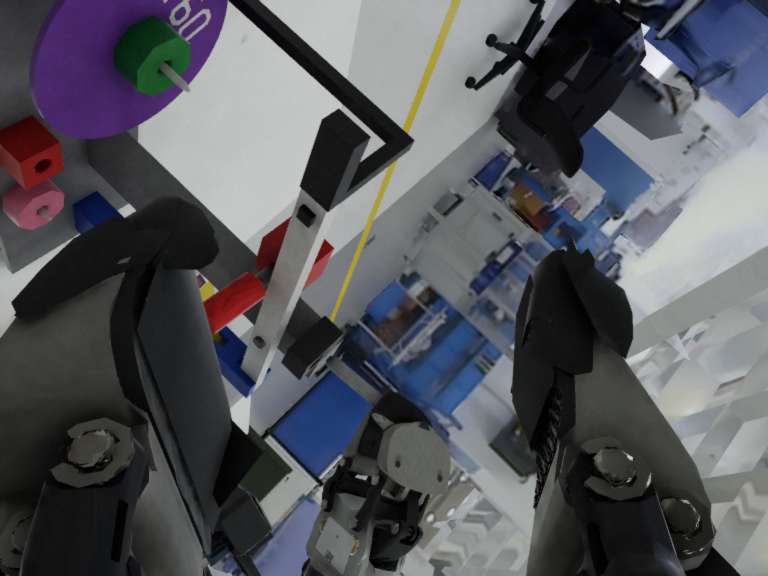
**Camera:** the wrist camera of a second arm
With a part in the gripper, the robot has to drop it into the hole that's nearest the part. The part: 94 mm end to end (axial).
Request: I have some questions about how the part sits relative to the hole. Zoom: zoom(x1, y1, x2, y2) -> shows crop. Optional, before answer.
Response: zoom(290, 290, 390, 390)
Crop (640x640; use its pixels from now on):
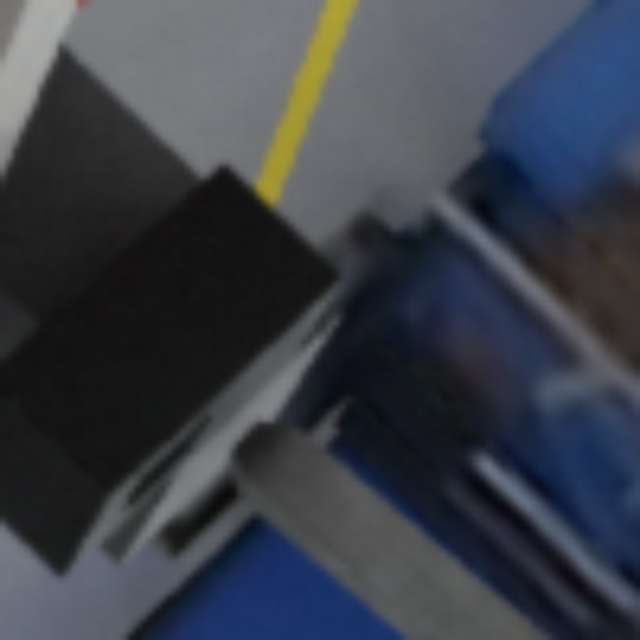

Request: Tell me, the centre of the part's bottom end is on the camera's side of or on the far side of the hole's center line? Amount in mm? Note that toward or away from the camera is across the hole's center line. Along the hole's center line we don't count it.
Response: Unclear from this view: somewhere between 19.0 mm to the camera's side and 10.0 mm to the far side. I'd look again from closer, or from another side.

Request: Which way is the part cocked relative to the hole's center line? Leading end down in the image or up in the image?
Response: Down

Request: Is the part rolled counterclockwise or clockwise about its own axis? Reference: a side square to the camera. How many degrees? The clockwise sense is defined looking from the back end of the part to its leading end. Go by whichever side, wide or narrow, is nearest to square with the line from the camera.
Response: Can't tell exactly from this view: probably between 30 deg clockwise and 10 deg counterclockwise. A closer look or another angle would help.

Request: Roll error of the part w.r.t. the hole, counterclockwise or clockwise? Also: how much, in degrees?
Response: Can't tell exactly from this view: somewhere between 3 deg counterclockwise and 43 deg counterclockwise. A closer look or another angle would help.

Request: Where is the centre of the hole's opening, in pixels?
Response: (166, 463)

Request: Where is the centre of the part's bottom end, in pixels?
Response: (241, 440)

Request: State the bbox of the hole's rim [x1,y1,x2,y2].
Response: [119, 411, 213, 515]

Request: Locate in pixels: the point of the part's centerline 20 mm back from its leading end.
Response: (370, 548)

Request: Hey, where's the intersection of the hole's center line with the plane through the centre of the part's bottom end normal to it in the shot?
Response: (191, 487)

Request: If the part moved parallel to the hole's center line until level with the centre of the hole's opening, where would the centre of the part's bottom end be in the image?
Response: (216, 416)

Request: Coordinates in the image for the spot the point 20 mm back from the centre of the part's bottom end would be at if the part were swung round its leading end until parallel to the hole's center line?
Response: (362, 557)
